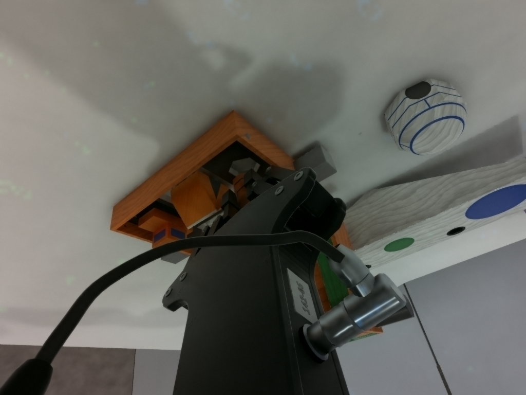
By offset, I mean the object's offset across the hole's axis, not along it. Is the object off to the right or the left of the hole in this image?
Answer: The left
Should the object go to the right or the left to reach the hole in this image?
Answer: The right
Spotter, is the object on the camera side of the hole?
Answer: No
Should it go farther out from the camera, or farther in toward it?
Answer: Farther in toward the camera, 10.2 mm.
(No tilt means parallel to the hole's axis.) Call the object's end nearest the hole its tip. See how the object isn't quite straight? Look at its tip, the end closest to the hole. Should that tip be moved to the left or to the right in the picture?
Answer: Right
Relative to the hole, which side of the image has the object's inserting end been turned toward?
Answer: Left
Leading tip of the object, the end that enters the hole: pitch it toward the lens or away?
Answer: Toward the lens
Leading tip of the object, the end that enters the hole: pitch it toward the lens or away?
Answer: Toward the lens
